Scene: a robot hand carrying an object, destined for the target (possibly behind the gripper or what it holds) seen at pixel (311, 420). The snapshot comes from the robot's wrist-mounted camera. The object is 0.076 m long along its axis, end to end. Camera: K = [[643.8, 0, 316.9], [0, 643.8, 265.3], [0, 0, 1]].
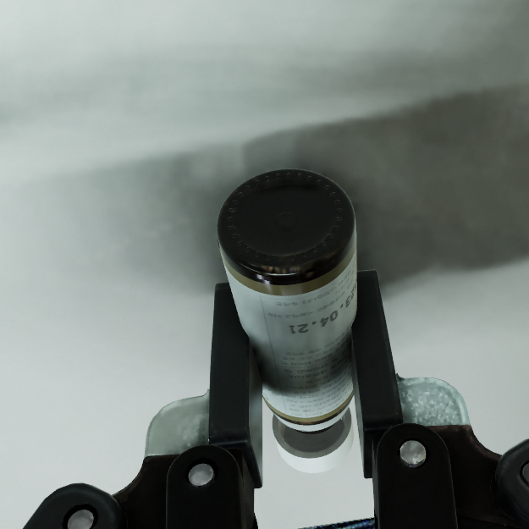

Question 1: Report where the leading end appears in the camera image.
x=311, y=405
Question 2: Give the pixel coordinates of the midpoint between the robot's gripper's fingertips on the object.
x=298, y=304
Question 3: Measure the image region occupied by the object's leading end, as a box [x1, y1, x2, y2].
[281, 376, 342, 434]
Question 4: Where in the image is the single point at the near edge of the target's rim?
x=318, y=451
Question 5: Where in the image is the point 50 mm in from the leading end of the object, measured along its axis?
x=297, y=300
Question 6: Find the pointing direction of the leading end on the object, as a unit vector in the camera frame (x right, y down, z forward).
[0.05, 0.59, 0.80]
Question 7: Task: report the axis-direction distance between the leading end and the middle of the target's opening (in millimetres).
5.5 mm
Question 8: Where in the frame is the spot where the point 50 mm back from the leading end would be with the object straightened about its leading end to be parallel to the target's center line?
x=286, y=286
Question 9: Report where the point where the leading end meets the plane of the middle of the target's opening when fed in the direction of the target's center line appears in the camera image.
x=314, y=414
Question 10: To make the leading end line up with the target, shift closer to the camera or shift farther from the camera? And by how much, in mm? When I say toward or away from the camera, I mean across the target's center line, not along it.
closer, 1.5 mm
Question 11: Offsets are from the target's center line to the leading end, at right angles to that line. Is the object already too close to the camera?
No
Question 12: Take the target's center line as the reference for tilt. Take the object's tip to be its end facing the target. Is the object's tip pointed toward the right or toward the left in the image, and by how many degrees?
Toward the left, 2°
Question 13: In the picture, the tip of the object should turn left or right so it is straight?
right
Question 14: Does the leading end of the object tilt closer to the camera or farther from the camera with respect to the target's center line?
farther
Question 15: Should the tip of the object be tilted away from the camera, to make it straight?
No
